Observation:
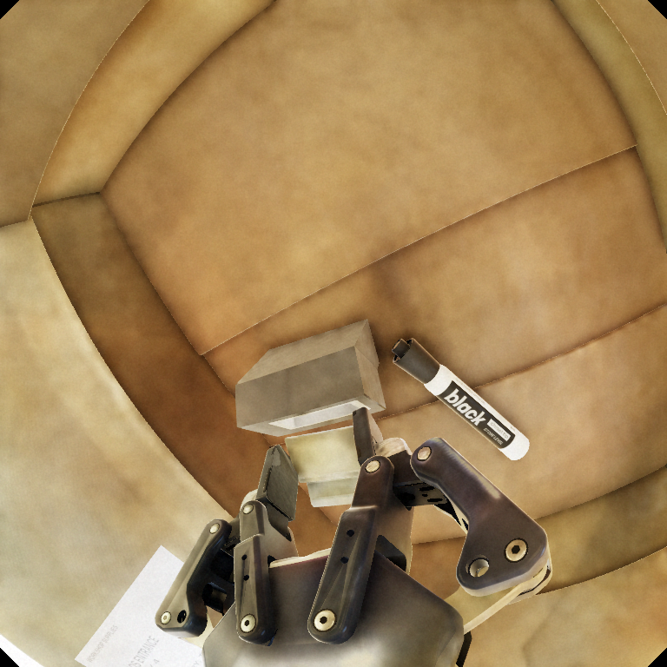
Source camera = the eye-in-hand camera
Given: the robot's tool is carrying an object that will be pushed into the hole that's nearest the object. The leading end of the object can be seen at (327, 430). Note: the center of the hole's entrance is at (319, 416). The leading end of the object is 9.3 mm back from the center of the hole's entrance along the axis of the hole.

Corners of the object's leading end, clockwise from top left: (283, 438), (299, 434), (371, 421), (362, 423)
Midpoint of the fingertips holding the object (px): (324, 438)
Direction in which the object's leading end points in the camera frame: [-0.20, -0.94, 0.27]
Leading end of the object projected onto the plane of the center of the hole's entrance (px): (325, 413)
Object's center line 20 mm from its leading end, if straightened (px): (333, 467)
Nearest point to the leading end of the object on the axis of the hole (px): (322, 433)
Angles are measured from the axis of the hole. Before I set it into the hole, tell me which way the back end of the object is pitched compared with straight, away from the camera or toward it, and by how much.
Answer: Away from the camera by 13°
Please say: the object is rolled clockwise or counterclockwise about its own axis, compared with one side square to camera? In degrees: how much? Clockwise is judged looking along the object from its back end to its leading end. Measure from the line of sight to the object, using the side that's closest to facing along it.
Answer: 21° counterclockwise
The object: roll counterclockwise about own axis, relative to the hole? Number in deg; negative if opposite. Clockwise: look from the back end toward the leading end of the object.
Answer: -2
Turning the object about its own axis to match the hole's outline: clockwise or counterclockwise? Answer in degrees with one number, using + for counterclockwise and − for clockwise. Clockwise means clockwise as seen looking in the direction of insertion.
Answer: 2
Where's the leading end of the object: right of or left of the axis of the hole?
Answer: Right
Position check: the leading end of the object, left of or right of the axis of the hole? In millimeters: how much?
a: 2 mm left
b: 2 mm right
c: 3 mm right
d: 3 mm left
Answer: c
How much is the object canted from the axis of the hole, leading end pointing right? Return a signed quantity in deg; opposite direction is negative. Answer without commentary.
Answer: -2
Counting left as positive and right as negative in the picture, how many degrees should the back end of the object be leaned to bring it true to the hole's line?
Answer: 2°
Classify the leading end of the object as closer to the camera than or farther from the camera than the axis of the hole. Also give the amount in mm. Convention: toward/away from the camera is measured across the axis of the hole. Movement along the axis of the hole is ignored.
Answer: Can't tell exactly from this view: somewhere between 11 mm closer and 1 mm closer. I'd look again from closer, or from another side.
